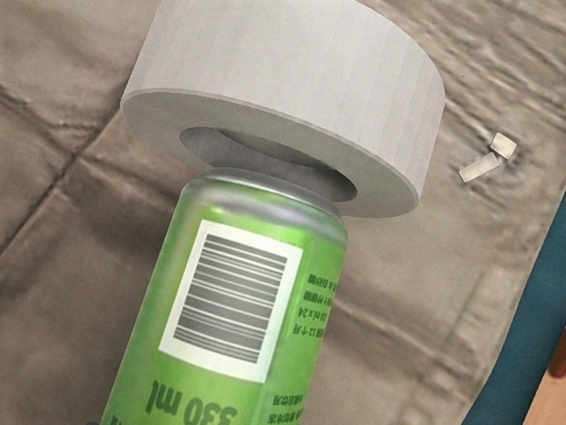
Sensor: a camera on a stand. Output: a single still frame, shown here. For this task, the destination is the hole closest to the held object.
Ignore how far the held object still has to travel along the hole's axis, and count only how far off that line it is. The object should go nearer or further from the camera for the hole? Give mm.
Nearer, 7.6 mm.

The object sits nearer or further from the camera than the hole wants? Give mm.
Further, 7.6 mm.

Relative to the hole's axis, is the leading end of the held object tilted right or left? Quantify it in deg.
0.7° left

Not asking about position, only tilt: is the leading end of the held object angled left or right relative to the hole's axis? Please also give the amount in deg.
0.7° left

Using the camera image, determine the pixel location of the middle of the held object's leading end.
(273, 193)

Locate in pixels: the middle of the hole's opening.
(268, 169)

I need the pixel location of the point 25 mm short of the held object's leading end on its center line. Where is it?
(250, 265)

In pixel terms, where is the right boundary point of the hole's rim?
(353, 198)

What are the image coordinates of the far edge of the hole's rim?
(263, 187)

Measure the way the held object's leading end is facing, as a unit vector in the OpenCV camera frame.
[0.29, -0.94, 0.16]

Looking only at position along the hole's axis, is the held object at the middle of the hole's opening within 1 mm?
No

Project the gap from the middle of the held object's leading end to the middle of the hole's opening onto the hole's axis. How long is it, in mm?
5.2 mm

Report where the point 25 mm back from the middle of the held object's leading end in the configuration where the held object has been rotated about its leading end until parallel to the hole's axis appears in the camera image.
(250, 265)

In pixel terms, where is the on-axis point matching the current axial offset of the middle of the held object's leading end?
(263, 185)

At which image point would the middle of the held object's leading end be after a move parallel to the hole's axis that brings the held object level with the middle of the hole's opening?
(278, 179)

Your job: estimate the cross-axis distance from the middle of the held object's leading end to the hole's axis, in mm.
8.6
